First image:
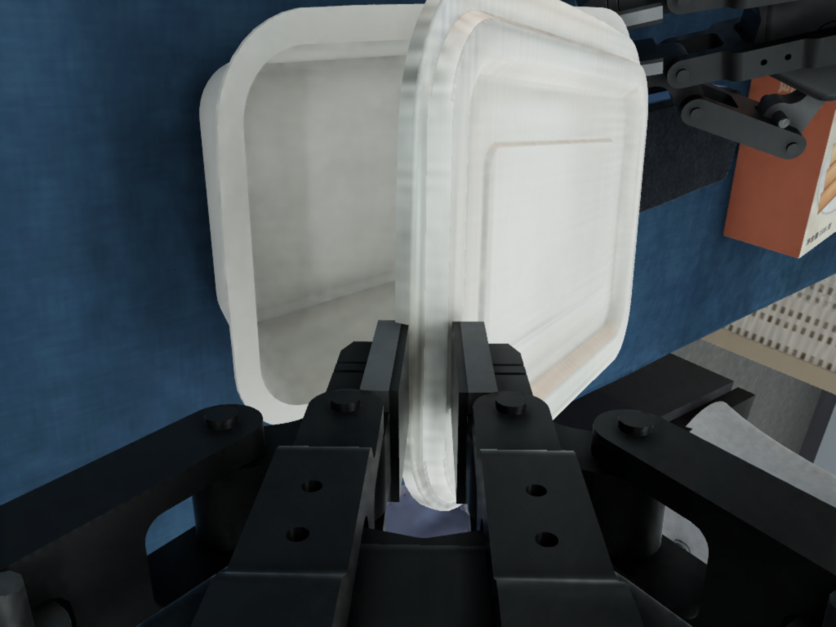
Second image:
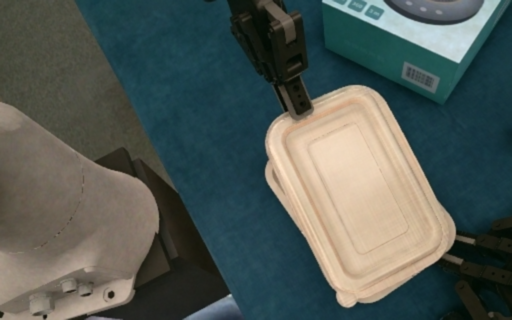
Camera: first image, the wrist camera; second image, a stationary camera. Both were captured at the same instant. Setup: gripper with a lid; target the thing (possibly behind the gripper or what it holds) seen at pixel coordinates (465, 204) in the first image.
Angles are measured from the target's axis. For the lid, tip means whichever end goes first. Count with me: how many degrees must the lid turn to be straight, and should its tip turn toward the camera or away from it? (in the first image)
14 degrees, away from the camera.
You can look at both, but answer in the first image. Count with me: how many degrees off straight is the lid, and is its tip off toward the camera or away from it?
14 degrees, toward the camera.
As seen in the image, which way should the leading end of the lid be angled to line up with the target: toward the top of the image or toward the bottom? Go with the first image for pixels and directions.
top
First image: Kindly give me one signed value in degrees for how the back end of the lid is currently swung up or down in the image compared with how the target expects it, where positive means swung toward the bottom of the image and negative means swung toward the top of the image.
-14°
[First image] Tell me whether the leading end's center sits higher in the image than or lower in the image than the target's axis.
Higher
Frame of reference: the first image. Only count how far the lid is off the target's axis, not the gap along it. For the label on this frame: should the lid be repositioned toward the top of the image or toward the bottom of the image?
Bottom
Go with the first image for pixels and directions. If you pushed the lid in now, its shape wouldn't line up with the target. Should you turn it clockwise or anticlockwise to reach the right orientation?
Turn it anticlockwise.
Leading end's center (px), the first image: (549, 230)
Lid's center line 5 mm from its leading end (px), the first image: (564, 231)
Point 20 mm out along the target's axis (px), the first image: (508, 219)
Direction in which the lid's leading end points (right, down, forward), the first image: [-0.87, -0.14, 0.47]
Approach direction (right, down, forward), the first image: [-0.67, -0.36, 0.65]
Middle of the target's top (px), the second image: (354, 198)
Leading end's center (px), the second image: (356, 187)
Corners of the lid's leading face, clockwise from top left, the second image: (252, 126), (371, 75), (461, 248), (340, 312)
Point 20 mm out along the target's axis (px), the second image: (355, 192)
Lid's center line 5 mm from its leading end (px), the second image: (358, 186)
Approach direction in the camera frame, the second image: [0.18, 0.37, 0.91]
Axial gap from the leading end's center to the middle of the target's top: 36 mm
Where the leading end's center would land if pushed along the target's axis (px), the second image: (356, 198)
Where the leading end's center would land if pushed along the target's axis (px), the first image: (467, 200)
